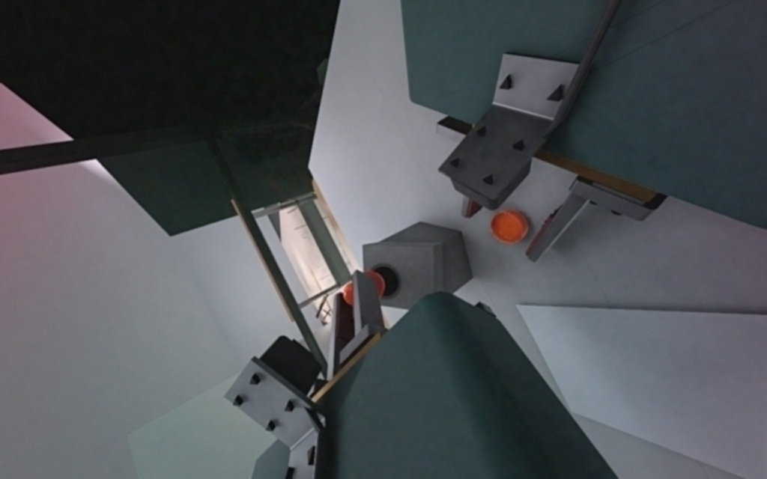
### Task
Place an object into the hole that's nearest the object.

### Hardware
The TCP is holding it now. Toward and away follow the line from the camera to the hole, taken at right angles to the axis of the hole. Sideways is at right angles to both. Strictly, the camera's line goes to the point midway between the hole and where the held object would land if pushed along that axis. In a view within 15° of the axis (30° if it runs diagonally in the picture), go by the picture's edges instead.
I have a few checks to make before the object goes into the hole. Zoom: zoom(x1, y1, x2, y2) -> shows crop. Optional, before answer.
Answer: zoom(310, 230, 410, 330)
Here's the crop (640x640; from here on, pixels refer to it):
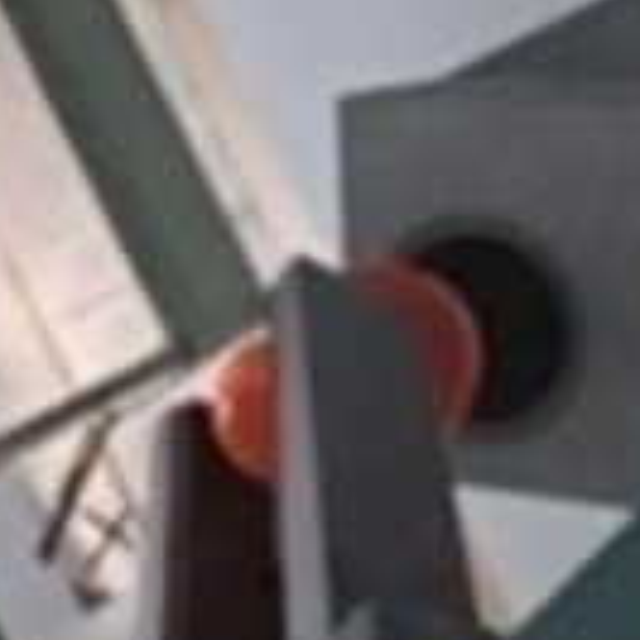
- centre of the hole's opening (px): x=475, y=329
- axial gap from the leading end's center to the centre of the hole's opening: 3.0 mm
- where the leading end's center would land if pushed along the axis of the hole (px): x=419, y=341
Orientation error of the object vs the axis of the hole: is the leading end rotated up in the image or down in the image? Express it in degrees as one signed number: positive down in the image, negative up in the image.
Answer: 0
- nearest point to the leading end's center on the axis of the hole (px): x=466, y=334
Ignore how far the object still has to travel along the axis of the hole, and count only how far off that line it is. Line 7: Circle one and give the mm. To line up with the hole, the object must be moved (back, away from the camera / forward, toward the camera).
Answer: Forward, toward the camera, 8.9 mm
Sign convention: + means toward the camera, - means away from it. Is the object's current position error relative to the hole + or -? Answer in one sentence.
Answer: The error is -.
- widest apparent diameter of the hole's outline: 198 px
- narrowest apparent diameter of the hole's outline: 170 px
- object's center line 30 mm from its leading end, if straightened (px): x=289, y=408
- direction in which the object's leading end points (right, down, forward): [0.44, -0.06, 0.90]
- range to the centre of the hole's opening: 20.2 cm
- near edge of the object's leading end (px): x=470, y=314
